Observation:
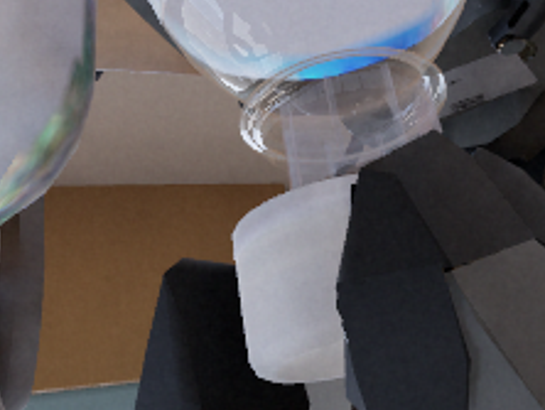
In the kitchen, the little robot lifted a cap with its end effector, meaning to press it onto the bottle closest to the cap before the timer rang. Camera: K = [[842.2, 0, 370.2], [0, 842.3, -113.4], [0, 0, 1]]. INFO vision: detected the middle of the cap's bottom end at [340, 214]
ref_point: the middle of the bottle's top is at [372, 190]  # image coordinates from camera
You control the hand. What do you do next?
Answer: Swing the cap's back end 4° toward the camera, pivoting on its leading end. Shift the cap 5 mm right and 4 mm away from the camera. Then push it straight on.
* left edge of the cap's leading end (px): [233, 239]
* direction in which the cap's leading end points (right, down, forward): [-0.21, -0.76, 0.61]
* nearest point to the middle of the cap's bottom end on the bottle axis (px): [377, 215]
